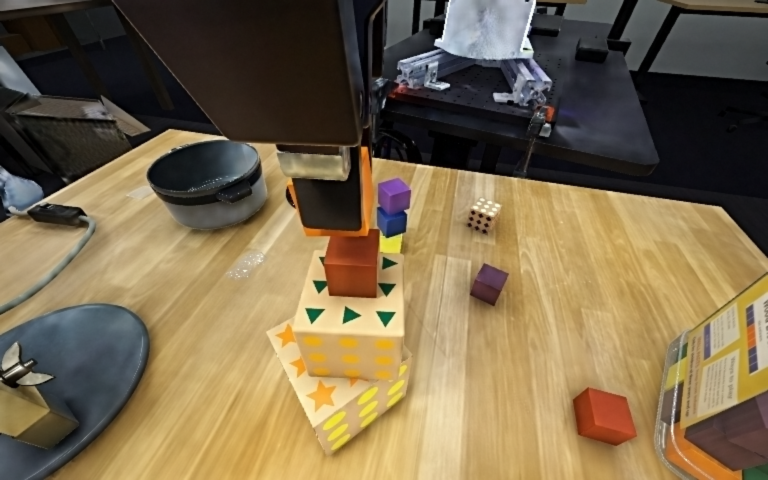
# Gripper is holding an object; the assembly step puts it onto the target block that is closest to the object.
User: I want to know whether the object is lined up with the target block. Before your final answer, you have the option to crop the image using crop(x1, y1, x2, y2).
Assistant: crop(270, 180, 410, 320)
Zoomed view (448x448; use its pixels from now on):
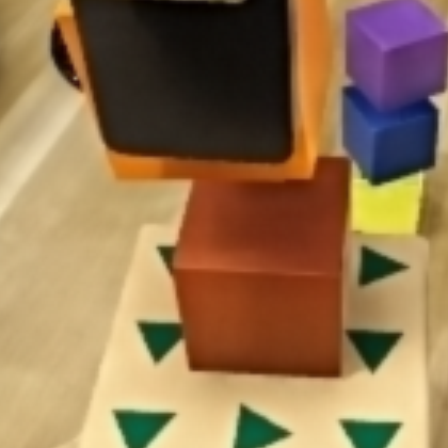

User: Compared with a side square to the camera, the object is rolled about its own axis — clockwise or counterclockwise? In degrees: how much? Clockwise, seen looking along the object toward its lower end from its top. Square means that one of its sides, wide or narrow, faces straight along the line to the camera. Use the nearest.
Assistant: Clockwise, 19.0°

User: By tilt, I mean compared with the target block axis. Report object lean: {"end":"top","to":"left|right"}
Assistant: {"end":"top","to":"left"}

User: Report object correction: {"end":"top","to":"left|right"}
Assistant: {"end":"top","to":"right"}

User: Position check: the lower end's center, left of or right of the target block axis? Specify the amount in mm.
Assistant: Left, 4 mm

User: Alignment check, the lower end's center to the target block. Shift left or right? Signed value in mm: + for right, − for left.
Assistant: 4

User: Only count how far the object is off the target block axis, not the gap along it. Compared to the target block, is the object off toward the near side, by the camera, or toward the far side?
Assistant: Toward the near side, 4 mm.

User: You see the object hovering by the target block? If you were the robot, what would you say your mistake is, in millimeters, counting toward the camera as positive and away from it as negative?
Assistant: +4 mm
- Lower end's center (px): [231, 116]
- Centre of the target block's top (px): [266, 207]
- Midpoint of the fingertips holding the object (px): [234, 55]
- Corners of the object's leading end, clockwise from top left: [161, 60], [335, 57], [312, 181], [114, 182]
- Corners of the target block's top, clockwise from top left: [199, 148], [352, 155], [342, 275], [168, 266]
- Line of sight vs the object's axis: 51.7°
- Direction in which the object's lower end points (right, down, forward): [0.09, 0.71, 0.69]
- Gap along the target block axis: 21 mm
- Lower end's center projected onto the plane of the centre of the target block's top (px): [242, 227]
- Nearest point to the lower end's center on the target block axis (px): [258, 96]
